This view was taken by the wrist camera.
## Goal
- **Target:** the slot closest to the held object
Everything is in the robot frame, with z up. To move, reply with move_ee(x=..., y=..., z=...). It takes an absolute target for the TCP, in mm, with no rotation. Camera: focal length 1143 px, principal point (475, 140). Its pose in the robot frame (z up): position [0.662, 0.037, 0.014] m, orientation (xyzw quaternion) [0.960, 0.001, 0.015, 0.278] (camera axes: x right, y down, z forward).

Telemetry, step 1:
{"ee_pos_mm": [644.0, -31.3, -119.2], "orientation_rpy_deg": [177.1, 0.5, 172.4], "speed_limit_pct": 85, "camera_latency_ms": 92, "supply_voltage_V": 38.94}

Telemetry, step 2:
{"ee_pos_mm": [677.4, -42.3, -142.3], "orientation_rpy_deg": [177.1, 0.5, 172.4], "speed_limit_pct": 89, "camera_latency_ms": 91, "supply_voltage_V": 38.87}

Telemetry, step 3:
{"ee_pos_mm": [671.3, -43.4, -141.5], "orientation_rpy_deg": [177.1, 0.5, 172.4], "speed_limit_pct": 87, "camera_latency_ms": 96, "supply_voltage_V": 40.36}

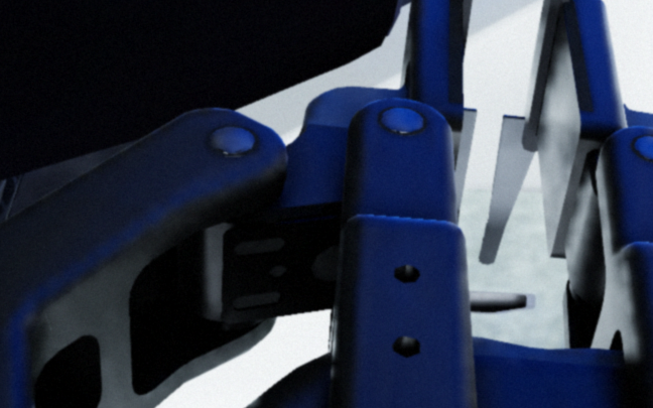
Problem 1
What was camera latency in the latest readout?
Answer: 96 ms
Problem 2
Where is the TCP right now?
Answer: [671.3, -43.4, -141.5]
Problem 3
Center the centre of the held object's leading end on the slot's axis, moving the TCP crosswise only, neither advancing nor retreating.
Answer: move_ee(x=673.3, y=-43.4, z=-142.8)
